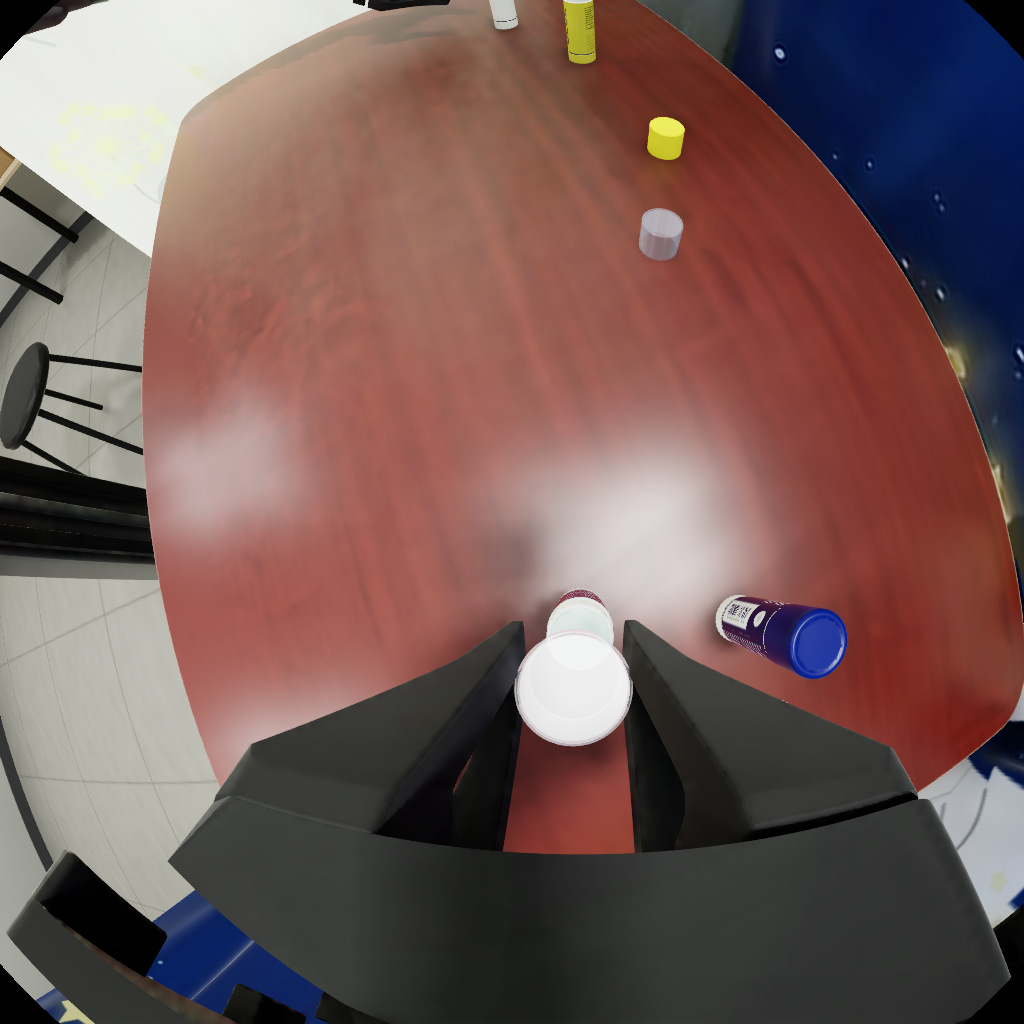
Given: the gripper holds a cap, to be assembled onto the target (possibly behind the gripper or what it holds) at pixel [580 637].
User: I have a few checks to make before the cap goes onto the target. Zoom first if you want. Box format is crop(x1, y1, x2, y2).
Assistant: crop(490, 550, 680, 740)
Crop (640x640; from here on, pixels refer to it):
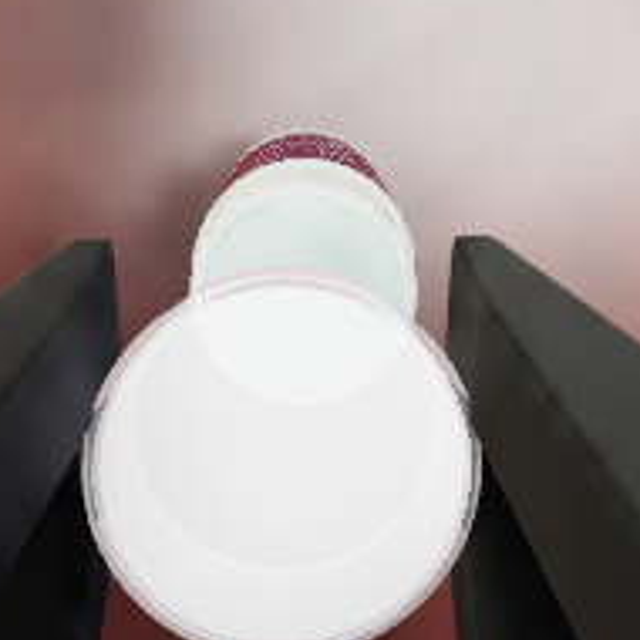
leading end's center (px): (283, 424)
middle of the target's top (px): (303, 295)
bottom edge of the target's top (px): (301, 406)
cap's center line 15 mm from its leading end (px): (282, 451)
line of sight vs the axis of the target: 9°
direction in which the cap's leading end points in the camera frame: [0.14, 0.22, 0.97]
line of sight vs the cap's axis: 7°

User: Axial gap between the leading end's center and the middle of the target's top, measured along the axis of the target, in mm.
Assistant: Unclear from nearly end-on: about 31 to 48 mm. A look from the side would help.
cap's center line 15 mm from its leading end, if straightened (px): (280, 473)
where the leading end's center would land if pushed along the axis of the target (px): (289, 344)

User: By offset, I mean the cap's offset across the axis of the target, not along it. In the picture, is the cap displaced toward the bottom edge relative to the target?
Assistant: Yes

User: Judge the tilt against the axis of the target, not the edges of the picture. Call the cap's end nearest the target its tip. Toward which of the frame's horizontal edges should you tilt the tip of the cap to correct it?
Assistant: Toward the top edge

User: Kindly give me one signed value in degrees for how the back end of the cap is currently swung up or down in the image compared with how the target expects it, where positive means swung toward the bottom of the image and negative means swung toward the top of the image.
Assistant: -6°
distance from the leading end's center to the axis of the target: 5.2 mm
